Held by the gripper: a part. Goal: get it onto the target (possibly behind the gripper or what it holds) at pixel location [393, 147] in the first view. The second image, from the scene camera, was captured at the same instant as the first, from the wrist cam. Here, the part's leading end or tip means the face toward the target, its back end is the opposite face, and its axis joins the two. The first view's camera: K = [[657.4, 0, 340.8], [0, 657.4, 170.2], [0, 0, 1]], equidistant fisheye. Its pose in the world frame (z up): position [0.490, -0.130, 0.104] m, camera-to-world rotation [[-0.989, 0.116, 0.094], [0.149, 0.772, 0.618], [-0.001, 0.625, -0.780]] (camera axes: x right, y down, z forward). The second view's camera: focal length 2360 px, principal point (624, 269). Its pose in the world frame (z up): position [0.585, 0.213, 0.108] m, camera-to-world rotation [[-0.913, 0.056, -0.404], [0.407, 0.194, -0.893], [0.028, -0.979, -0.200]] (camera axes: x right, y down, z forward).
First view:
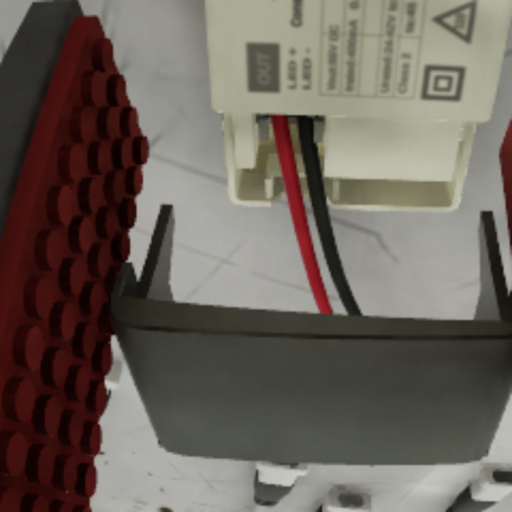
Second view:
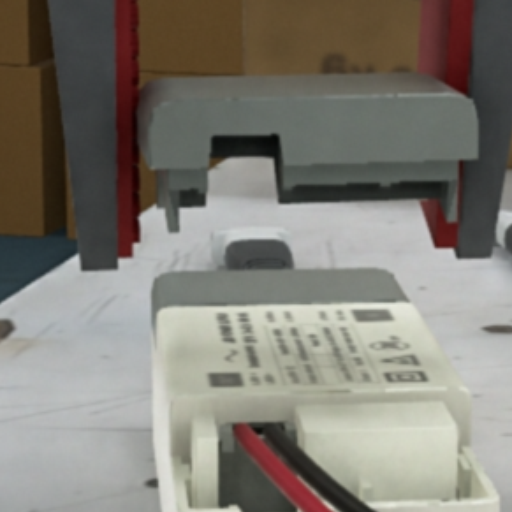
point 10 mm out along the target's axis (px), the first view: (397, 191)
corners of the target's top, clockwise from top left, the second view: (294, 405), (443, 400), (460, 425), (304, 431)
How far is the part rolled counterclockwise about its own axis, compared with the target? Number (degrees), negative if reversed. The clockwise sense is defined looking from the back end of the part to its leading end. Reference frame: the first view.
1
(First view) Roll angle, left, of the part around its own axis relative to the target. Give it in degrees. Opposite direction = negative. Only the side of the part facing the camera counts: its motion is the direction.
1
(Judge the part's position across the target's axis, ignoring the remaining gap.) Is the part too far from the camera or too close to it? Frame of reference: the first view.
Too close to the camera, by 1 mm.
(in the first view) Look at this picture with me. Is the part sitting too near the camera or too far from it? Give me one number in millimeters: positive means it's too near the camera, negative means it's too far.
+1 mm
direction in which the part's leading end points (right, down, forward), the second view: [-0.01, 0.98, 0.19]
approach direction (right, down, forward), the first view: [0.00, -0.63, 0.78]
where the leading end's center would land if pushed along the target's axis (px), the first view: (329, 143)
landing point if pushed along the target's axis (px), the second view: (303, 417)
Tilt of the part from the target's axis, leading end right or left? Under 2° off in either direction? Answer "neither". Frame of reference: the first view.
neither
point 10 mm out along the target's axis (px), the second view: (376, 341)
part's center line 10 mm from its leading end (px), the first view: (322, 347)
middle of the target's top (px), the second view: (376, 415)
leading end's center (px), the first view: (326, 278)
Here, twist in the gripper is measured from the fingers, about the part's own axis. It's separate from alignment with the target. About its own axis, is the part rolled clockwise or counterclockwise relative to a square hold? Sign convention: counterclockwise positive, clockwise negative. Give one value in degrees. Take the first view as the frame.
0
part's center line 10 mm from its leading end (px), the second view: (302, 140)
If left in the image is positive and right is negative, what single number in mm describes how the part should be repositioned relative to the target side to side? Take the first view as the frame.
-9 mm
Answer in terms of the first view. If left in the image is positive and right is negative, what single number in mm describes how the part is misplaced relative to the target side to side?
+9 mm
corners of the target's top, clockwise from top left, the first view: (325, 109), (465, 113), (453, 182), (324, 179)
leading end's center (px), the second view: (304, 218)
